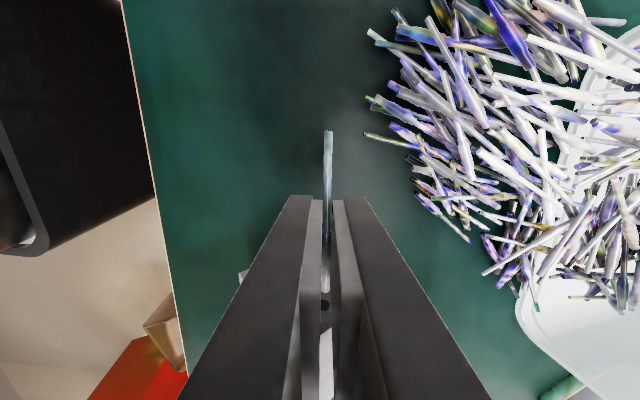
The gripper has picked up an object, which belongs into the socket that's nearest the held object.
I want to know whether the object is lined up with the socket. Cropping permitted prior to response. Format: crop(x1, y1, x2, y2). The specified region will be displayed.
crop(200, 200, 400, 400)
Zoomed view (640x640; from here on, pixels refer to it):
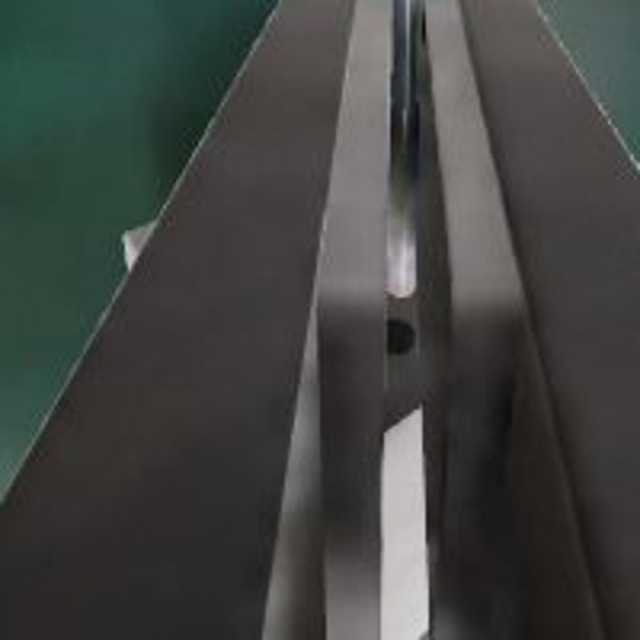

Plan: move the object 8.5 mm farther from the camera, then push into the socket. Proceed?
No. Swing the object's back end 4.3° closer to the camera, pivoting on its leading end. Then make that move, and guide it straight in.
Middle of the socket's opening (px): [395, 336]
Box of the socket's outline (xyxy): [374, 319, 416, 354]
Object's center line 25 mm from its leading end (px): [405, 70]
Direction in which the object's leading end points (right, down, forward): [-0.01, 0.95, 0.31]

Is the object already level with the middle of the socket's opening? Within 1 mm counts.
No
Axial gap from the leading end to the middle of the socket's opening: 16.4 mm
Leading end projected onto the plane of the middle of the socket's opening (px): [395, 398]
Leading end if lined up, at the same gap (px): [399, 232]
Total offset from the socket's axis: 8.5 mm
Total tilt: 4.4°
